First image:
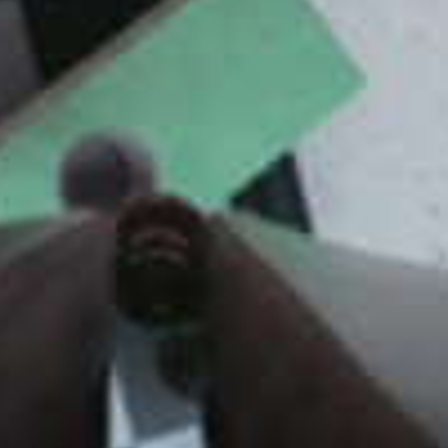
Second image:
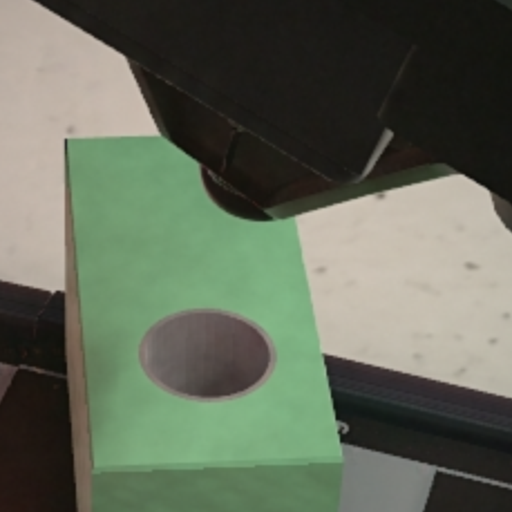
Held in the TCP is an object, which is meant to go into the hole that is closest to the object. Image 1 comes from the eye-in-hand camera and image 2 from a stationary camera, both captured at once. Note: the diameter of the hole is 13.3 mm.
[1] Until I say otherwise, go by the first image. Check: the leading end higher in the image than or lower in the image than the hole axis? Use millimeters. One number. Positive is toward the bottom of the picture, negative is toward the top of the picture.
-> 5.3
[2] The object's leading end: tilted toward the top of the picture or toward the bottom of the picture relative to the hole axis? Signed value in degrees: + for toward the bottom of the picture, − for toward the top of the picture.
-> -4
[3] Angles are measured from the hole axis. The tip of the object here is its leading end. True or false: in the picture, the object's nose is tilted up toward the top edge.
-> True
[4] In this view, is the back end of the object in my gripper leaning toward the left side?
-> Yes
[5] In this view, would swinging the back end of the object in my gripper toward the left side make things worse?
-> Yes
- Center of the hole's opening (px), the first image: [108, 182]
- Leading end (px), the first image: [157, 246]
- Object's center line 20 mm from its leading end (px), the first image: [158, 292]
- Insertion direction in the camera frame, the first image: [-0.15, 0.04, 0.99]
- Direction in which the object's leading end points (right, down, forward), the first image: [0.12, -0.04, 0.99]
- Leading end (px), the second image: [262, 173]
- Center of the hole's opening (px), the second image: [207, 354]
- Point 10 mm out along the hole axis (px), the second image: [211, 283]
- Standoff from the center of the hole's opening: 26.9 mm
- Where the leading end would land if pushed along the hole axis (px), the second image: [249, 374]
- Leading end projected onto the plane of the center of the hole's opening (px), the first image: [106, 221]
